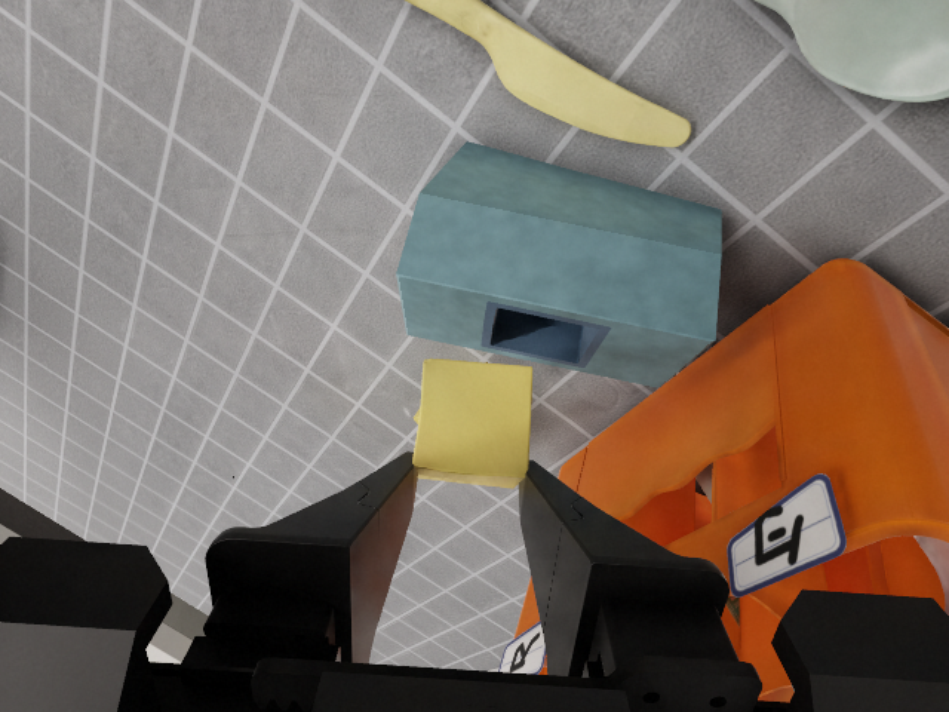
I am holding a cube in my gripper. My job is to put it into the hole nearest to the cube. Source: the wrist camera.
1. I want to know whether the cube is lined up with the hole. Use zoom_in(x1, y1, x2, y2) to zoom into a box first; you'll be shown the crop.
zoom_in(290, 200, 640, 550)
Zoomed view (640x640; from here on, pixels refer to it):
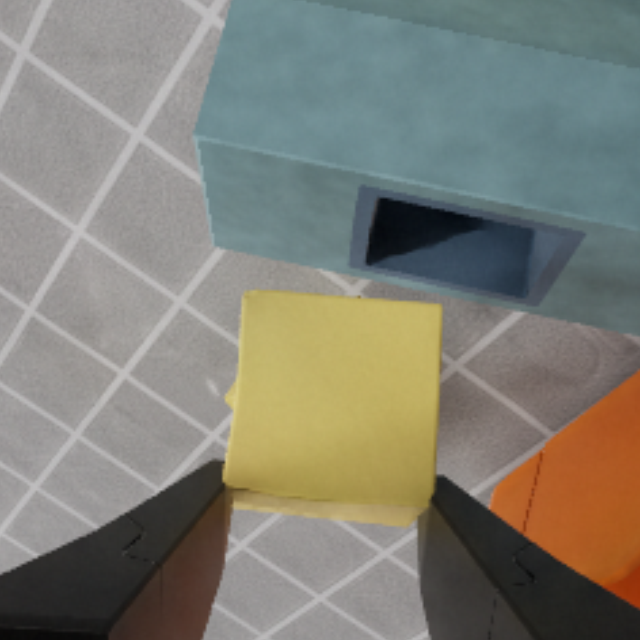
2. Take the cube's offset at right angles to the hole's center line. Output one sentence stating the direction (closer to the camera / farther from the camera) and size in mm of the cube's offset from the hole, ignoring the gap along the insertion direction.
The cube is 11 mm closer to the camera.
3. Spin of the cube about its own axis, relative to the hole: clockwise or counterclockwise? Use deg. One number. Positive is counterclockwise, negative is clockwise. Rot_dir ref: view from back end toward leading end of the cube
-2
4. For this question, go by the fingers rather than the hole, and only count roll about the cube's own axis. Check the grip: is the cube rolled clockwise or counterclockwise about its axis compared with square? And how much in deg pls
clockwise, 2°
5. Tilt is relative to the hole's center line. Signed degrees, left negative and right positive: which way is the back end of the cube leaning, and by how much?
+8°
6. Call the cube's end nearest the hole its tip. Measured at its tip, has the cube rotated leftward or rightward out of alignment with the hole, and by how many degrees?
Leftward, 8°
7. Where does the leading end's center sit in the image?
(336, 325)
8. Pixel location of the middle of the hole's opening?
(456, 251)
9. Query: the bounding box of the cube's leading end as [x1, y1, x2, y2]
[242, 286, 444, 357]
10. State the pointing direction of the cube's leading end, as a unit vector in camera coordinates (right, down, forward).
[0.06, -0.94, 0.35]
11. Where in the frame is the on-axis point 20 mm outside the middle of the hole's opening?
(439, 343)
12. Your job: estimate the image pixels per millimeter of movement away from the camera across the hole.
2.0
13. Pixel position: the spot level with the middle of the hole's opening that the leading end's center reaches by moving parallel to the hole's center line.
(362, 209)
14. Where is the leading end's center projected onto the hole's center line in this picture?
(435, 363)
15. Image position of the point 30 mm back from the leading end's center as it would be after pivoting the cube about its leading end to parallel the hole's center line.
(302, 482)
